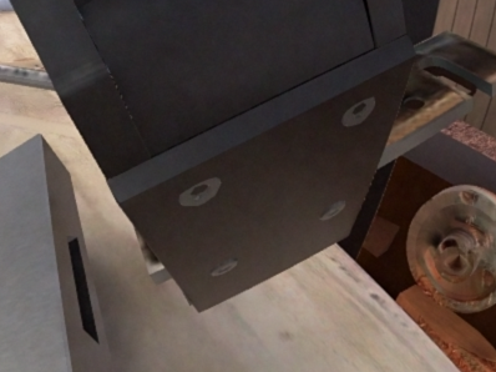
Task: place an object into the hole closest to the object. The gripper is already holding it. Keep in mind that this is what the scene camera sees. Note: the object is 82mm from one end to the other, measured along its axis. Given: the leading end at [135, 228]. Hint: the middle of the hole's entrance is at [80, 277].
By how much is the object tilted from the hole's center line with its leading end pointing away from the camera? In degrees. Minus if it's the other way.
-0.6

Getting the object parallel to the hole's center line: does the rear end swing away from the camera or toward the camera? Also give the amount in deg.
toward, 0.6°

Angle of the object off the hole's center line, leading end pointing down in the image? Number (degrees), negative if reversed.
-2.8

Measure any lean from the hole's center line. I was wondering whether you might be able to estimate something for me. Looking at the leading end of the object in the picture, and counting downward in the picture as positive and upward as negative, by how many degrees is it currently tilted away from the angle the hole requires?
-2.8°

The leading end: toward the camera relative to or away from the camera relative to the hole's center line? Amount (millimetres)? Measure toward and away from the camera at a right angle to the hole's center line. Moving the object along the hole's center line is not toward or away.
toward, 0.3 mm
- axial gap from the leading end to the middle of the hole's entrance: 13.1 mm
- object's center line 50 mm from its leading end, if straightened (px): [367, 92]
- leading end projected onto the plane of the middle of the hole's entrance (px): [72, 263]
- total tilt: 2.9°
